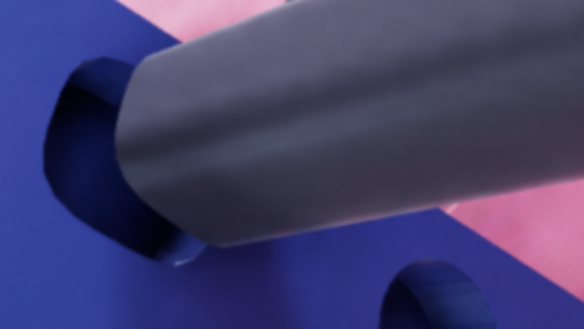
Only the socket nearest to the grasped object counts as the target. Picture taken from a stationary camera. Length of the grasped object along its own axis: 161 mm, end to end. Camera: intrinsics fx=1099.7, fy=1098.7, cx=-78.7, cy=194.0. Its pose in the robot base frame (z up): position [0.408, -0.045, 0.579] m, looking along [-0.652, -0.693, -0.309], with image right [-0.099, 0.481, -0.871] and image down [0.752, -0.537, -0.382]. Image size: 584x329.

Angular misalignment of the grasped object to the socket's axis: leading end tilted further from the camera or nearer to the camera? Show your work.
Leading end at [186, 152]
30 mm back along its center line: [398, 90]
If it were straight, that would be at [367, 85]
The difference has a component of 29.8 px further from the camera
At about 6.82 px/mm, that's 29.8 / 6.82 = 4.4 mm
Its rear end leans asin(4.4 / 30) = 8° that way, so its leading end points nearer to the camera
Final answer: Nearer
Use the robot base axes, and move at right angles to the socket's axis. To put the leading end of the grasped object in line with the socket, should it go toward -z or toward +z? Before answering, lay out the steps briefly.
Move toward the bottom of the picture ≈ -1.2 mm, along [0.70, -0.30, -0.65]
Move further from the camera ≈ -4.4 mm, along [-0.60, 0.26, -0.76]
z: -1.2 × -0.65 + -4.4 × -0.76 = 4.1 mm
Final answer: +z
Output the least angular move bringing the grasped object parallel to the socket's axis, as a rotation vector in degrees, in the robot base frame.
[8, -3, -3]
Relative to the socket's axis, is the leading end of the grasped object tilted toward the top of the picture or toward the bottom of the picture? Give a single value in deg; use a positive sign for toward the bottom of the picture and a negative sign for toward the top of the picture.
-3
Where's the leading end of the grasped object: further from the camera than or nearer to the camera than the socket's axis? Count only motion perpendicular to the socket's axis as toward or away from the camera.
Further
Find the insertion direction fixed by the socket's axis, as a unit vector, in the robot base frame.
[-0.40, -0.92, 0.00]
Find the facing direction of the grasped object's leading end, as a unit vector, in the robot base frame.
[-0.34, -0.93, 0.15]
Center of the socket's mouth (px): [140, 159]
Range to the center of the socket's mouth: 14.3 cm
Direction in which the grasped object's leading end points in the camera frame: [-0.54, 0.19, 0.82]
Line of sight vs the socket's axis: 38°
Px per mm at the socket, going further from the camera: 6.3
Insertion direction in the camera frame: [-0.40, 0.20, 0.89]
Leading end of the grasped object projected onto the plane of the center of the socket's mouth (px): [169, 159]
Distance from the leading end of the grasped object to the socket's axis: 4.6 mm
